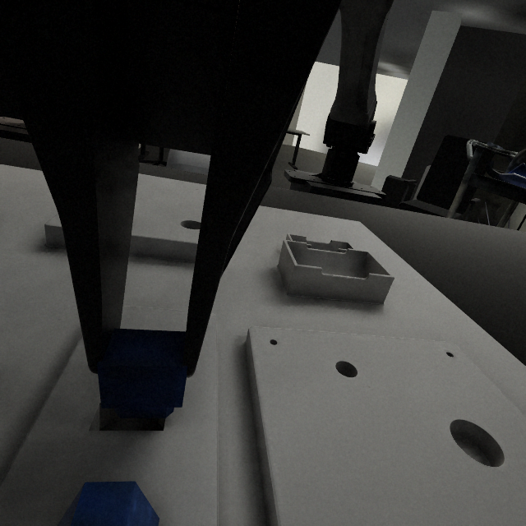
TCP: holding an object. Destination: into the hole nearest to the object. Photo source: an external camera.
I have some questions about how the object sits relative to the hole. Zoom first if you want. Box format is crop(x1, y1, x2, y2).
crop(50, 310, 230, 490)
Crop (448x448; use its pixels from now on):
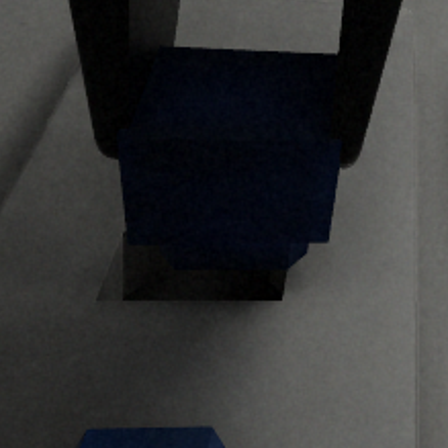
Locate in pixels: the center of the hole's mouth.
(203, 256)
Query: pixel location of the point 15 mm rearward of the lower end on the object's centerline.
(240, 159)
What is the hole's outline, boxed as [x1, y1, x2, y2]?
[98, 216, 291, 300]
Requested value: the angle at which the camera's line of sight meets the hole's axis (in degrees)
38.1
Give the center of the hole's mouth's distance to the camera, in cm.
11.3 cm
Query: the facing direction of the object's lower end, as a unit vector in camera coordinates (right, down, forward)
[-0.21, 0.82, 0.53]
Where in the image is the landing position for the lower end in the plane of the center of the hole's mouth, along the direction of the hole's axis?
(236, 257)
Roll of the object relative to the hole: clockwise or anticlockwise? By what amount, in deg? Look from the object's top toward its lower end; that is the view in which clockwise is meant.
0.7° anticlockwise
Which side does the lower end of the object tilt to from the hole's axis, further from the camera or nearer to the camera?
Further
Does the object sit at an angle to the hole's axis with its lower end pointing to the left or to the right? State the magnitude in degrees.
1.2° right
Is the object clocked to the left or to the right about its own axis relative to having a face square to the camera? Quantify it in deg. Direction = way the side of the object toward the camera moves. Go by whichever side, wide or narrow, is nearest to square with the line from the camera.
7.9° left
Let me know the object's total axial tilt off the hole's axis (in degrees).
6.5
